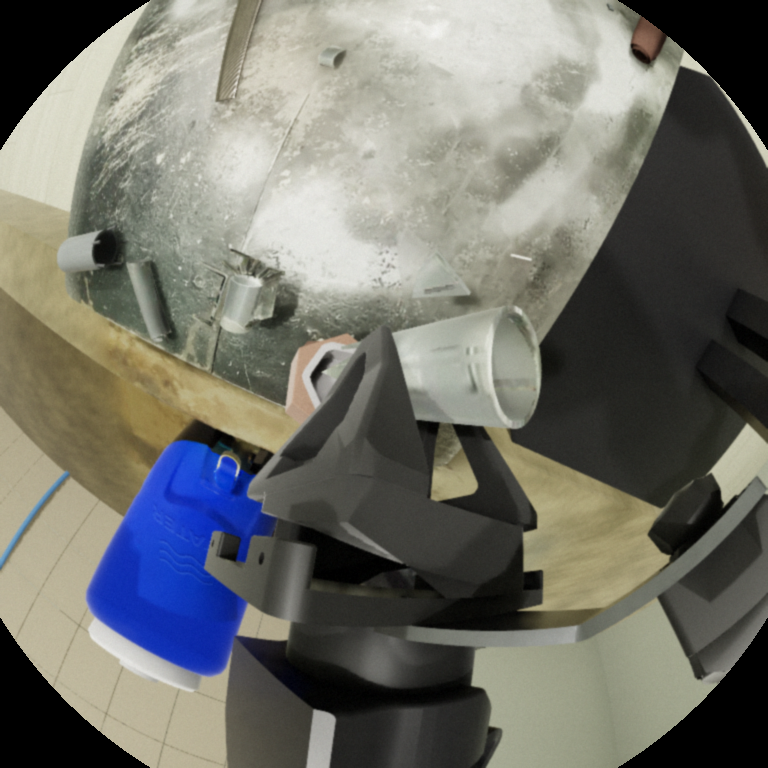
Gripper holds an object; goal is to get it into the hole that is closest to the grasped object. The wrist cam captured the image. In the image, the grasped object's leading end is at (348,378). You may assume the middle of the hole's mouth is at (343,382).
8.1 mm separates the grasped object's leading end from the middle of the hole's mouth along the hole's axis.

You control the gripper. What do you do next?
Swing the object's back end 10 deg left and 14 deg toward the top of the picture, pivoting on its leading end. Then guide it straight in.
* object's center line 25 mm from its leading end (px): (372,377)
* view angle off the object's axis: 28 deg
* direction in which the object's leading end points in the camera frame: [-0.57, 0.02, 0.82]
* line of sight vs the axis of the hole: 26 deg
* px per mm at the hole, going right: 1.6
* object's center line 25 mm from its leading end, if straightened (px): (365,363)
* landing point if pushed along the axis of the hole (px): (344,383)
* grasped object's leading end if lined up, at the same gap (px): (348,378)
